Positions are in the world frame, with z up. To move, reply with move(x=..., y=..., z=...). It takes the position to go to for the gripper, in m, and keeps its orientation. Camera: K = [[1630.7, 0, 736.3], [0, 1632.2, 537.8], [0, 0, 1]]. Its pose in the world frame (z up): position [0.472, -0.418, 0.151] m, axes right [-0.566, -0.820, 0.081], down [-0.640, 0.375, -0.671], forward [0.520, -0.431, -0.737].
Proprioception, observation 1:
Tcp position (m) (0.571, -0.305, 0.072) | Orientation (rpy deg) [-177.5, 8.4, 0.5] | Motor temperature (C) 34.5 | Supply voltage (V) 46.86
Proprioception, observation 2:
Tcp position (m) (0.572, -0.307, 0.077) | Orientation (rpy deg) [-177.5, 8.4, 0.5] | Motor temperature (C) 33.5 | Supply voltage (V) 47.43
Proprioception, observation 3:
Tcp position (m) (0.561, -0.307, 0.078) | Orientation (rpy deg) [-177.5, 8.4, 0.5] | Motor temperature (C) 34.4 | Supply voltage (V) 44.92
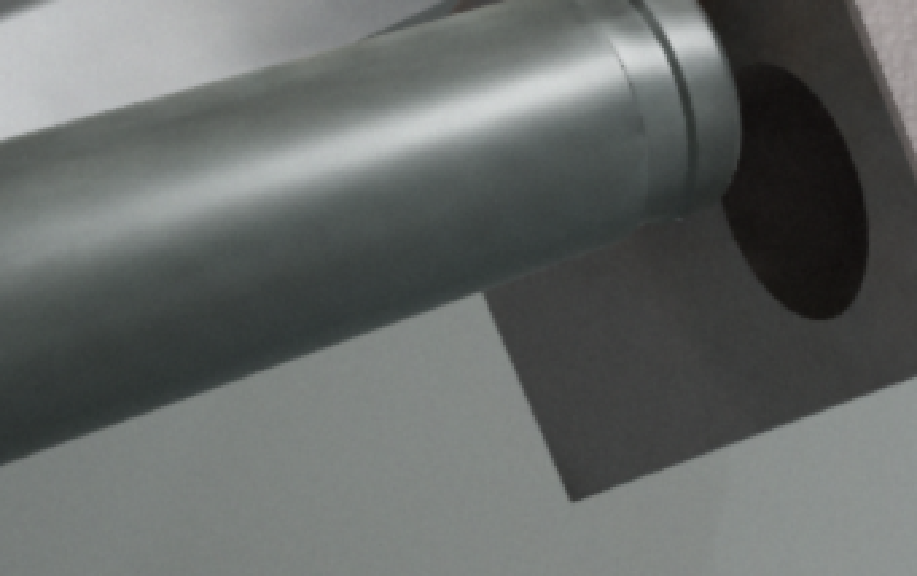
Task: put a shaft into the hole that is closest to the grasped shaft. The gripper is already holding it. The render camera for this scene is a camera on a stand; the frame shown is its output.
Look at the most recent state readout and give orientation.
[-177.5, 8.4, 0.5]

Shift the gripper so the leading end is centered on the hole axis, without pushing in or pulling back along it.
move(x=0.555, y=-0.307, z=0.069)

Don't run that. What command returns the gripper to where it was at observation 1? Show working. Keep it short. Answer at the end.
Now at (0.561, -0.307, 0.078)
Move by (0.010, 0.002, -0.006)
x: 0.561 + 0.010 = 0.571
y: -0.307 + 0.002 = -0.305
z: 0.078 - 0.006 = 0.072
=> move(x=0.571, y=-0.305, z=0.072)
